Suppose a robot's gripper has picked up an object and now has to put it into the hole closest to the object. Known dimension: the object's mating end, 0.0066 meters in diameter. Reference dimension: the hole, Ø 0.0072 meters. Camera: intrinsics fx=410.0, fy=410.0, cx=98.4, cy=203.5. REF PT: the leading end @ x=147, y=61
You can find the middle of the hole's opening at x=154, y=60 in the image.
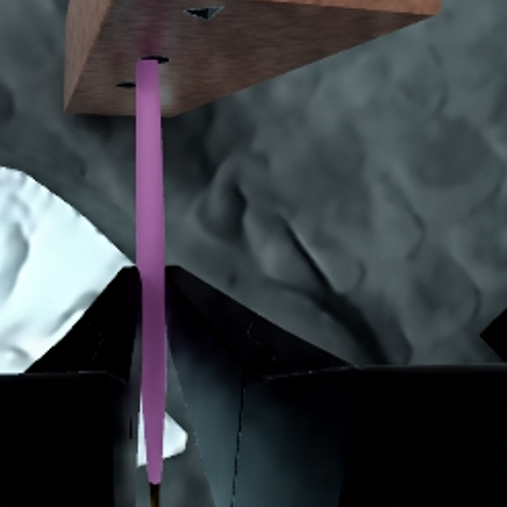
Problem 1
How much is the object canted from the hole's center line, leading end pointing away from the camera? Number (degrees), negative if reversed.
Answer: -4
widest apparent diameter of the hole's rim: 30 px
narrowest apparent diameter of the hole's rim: 8 px
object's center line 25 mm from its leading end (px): x=149, y=166
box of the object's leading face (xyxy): [135, 59, 158, 63]
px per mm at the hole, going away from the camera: 1.1
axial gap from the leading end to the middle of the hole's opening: 1 mm
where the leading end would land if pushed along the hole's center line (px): x=147, y=57
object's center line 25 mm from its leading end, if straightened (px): x=143, y=167
